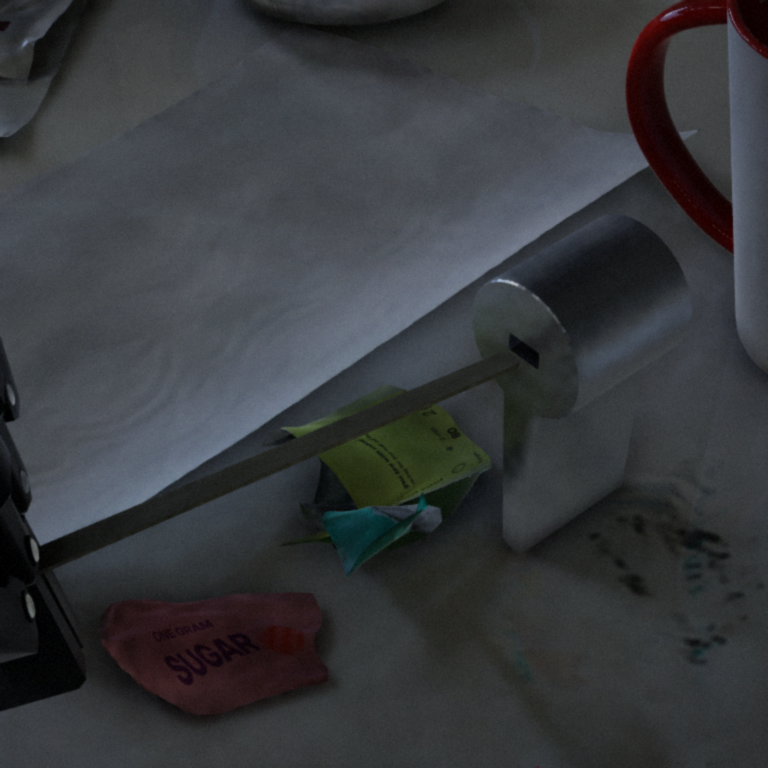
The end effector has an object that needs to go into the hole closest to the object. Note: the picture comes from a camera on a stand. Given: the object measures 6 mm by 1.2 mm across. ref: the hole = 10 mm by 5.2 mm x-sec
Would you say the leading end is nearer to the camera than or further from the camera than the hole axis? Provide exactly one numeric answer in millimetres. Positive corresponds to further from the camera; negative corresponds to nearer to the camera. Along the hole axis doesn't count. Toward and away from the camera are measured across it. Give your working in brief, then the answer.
Leading end at [513, 358], hole at [523, 351]
Gap along the axis ≈ 1.6 mm
Pushed straight in, it lands at [518, 355]
Its miss has a component of 6.9 px further from the camera
Scale that way ≈ 2.31 px/mm
Offset = 6.9 / 2.31 = 3.0 mm
Final answer: 3.0
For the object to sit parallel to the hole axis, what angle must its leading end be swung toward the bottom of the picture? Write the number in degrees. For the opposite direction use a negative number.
-6
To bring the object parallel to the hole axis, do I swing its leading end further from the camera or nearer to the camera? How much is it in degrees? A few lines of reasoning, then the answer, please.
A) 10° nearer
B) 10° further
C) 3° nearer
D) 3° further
Leading end at [513, 358]
50 mm back along its center line: [358, 424]
If it were straight, that would be at [352, 457]
The difference has a component of 18.0 px nearer to the camera
At about 2.06 px/mm, that's 18.0 / 2.06 = 8.7 mm
Its tail end leans asin(8.7 / 50) = 10° that way, so its leading end points further from the camera
Final answer: A
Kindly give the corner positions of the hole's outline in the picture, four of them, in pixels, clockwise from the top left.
[509, 332], [539, 353], [538, 370], [508, 348]
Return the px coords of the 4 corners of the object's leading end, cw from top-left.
[505, 349], [522, 362], [521, 366], [504, 354]
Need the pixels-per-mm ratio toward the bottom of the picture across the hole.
4.3
